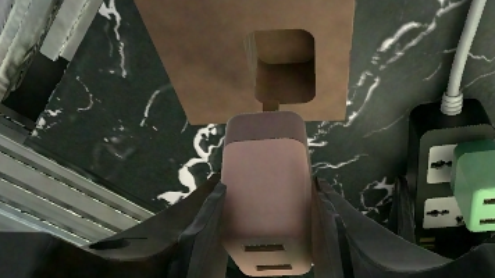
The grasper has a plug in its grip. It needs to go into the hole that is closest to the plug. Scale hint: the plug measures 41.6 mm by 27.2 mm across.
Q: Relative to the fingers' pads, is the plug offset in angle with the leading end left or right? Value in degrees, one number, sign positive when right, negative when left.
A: 1

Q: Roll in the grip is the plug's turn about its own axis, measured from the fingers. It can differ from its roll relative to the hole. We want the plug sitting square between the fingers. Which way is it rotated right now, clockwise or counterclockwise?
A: Right now it's rotated counterclockwise, by 9°.

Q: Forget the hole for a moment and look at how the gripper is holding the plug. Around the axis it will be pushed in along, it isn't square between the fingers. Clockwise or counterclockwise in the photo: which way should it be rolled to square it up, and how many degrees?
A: clockwise, 9 degrees

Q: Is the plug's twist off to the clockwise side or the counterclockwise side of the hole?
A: counterclockwise

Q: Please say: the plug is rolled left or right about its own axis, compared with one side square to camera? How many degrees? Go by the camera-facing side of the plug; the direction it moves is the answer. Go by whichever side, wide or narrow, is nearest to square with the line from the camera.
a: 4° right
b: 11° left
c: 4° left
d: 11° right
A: b

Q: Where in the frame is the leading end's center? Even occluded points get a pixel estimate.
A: (273, 111)

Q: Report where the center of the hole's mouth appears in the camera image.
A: (282, 70)

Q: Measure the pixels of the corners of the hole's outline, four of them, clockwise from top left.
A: (240, 31), (314, 28), (315, 103), (256, 105)

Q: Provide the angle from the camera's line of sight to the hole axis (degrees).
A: 45

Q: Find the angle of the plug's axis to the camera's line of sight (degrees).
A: 49

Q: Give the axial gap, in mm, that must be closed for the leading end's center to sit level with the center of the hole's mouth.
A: 23 mm

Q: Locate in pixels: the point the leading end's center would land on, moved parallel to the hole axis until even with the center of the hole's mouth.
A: (275, 70)

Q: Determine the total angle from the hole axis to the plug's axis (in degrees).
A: 1

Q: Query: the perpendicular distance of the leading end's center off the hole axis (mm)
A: 3
